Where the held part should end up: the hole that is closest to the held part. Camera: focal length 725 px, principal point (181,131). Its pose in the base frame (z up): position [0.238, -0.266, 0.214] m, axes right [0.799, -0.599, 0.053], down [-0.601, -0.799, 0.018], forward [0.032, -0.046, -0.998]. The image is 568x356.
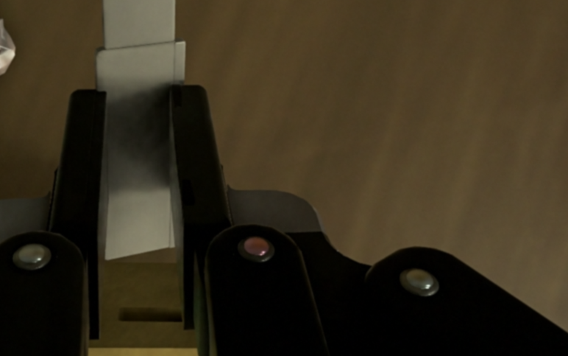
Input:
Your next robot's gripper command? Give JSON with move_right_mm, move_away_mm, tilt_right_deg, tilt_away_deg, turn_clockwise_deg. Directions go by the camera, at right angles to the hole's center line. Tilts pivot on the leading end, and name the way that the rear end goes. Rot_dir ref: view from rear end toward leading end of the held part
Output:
{"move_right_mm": 4.3, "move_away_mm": 0.5, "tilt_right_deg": 1, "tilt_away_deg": 1, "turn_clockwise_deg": 17}
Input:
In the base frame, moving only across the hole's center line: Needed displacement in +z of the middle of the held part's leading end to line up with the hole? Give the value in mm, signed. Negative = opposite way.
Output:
0
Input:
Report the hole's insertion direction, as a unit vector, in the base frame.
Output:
[-0.54, -0.69, -0.48]
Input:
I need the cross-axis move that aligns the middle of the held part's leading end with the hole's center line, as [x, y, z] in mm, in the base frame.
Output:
[3.5, -2.5, -0.3]
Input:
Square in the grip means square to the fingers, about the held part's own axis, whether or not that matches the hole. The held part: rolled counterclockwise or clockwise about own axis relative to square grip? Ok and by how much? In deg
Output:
Counterclockwise, 16°
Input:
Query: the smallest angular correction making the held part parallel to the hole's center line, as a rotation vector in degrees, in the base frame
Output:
[0, 1, -1]
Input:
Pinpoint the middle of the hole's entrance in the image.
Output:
(159,314)
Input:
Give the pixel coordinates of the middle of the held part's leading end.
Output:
(140,250)
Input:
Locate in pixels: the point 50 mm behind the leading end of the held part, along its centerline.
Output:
(139,8)
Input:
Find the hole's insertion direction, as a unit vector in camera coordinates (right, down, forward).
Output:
[-0.04, 0.87, 0.50]
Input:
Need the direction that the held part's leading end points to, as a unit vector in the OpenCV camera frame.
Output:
[-0.03, 0.86, 0.51]
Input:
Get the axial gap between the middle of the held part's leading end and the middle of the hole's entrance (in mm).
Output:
17 mm
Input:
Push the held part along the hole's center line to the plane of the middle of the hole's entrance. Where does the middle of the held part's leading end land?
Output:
(138,315)
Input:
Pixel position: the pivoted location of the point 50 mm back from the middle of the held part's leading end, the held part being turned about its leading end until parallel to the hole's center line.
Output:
(144,7)
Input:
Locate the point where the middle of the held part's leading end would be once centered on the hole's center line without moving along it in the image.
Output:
(161,249)
